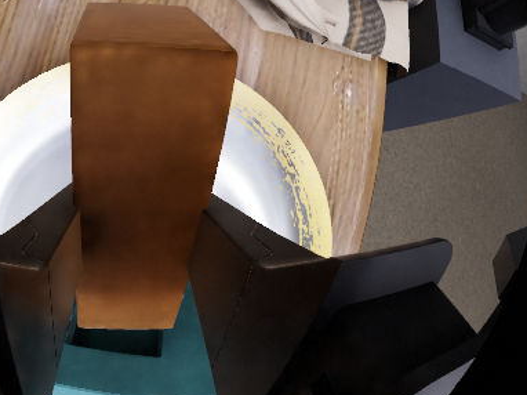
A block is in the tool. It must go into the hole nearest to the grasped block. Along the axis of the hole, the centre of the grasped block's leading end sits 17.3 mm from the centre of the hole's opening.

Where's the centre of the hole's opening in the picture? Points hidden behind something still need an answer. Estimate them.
(122, 295)
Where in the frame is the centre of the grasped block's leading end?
(124, 274)
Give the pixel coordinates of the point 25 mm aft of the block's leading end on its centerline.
(129, 231)
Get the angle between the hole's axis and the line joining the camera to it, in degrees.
35
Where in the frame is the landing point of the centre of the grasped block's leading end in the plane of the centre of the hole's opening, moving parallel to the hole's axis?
(122, 298)
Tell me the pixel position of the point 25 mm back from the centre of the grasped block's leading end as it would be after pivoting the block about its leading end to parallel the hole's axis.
(129, 231)
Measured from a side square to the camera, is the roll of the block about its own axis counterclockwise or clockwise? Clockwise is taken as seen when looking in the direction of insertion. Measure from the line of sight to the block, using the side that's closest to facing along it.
counterclockwise
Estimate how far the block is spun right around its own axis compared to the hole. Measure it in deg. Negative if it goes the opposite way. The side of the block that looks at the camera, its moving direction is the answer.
8
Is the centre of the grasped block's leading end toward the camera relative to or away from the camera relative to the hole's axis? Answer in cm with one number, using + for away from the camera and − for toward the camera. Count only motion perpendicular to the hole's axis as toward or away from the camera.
-0.17
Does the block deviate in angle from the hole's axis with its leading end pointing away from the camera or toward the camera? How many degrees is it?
0°
